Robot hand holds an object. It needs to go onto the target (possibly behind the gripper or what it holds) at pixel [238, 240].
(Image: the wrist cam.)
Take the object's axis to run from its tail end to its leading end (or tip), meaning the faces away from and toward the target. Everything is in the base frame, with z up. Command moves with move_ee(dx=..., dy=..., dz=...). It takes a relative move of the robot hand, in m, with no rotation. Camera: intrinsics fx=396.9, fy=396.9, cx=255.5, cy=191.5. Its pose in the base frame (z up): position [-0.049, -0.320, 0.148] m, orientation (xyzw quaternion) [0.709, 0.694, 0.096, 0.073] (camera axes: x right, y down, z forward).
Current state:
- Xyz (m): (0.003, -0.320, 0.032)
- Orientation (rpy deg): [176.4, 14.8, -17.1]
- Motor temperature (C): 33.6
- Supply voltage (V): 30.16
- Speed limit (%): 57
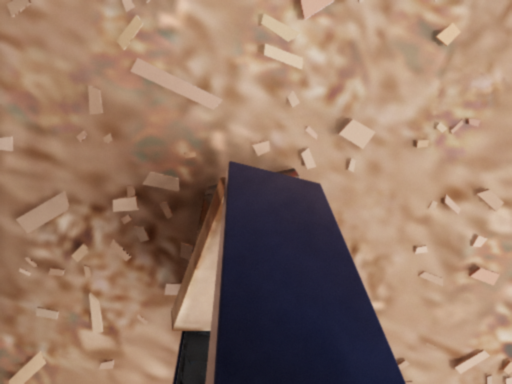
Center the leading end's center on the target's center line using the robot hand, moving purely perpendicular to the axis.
move_ee(dx=0.001, dy=0.000, dz=0.000)
